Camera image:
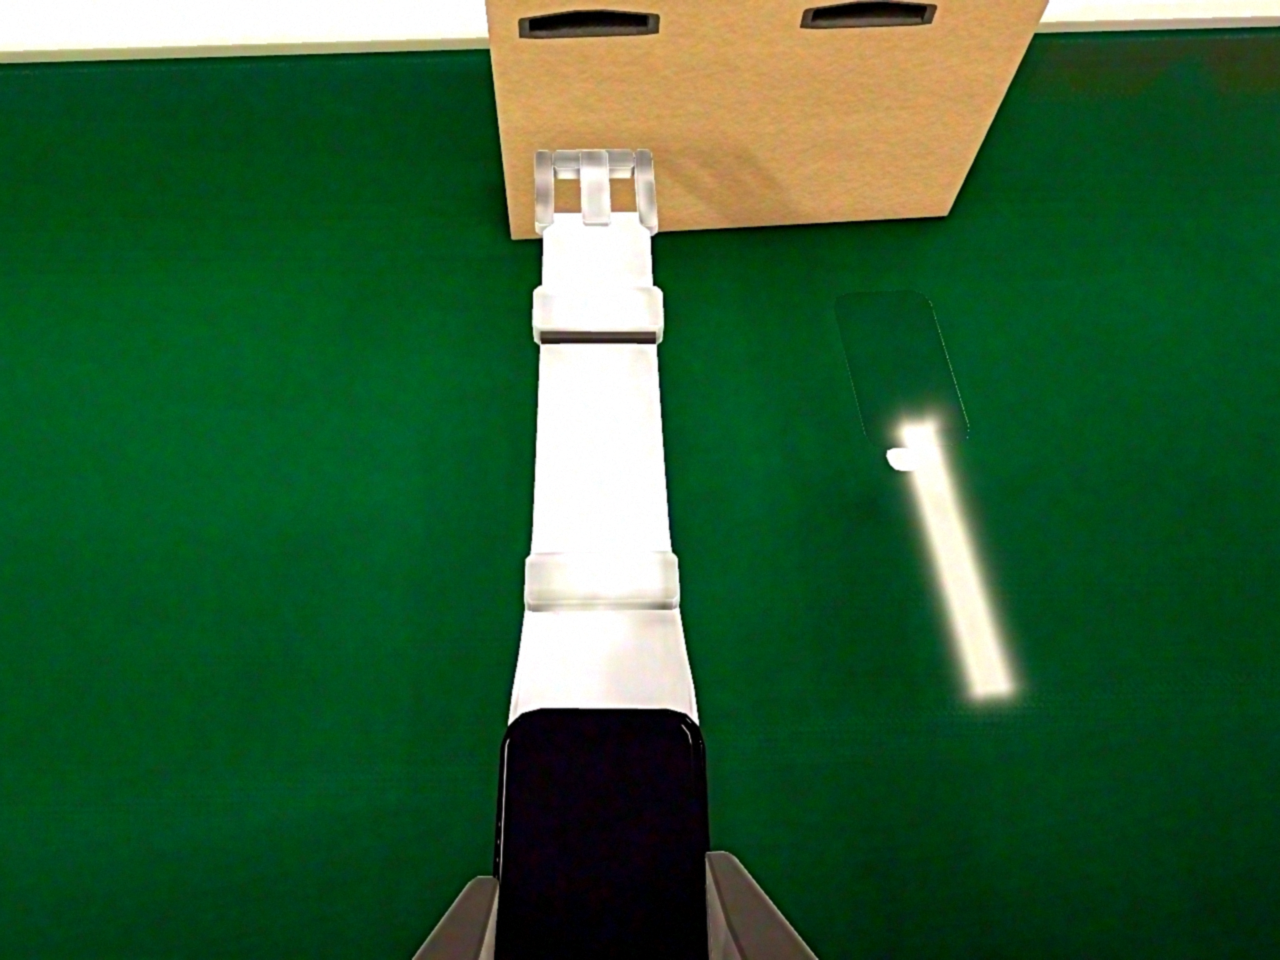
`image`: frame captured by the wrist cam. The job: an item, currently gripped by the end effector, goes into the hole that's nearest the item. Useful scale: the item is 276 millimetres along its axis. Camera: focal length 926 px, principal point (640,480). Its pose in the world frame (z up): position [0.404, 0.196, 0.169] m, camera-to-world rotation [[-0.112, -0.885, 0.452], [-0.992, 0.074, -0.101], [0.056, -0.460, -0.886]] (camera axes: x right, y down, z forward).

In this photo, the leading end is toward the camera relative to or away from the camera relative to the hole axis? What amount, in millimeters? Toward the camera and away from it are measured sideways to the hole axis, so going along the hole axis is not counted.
away, 4.3 mm
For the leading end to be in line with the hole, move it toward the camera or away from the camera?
toward
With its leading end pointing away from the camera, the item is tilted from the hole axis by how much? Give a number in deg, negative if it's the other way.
+1
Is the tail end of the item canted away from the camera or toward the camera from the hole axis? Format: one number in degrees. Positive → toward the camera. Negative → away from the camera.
+1
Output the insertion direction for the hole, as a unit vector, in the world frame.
[1.00, 0.00, 0.00]
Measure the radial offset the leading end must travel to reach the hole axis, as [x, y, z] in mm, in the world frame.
[0.0, -1.5, 4.5]
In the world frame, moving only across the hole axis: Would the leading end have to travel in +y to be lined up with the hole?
no
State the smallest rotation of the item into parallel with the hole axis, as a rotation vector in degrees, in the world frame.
[0, 0, 6]
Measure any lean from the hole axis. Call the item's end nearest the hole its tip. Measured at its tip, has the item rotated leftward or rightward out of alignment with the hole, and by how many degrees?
Rightward, 5°
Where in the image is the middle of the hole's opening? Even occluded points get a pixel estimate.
(589,23)
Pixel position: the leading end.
(594,150)
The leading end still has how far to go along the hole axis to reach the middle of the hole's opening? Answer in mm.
27.6 mm
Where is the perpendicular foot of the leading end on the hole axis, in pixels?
(603,130)
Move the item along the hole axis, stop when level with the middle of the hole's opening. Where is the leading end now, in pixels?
(581,45)
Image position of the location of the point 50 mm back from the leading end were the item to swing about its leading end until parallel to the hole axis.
(624,390)
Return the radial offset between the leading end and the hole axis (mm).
4.8 mm
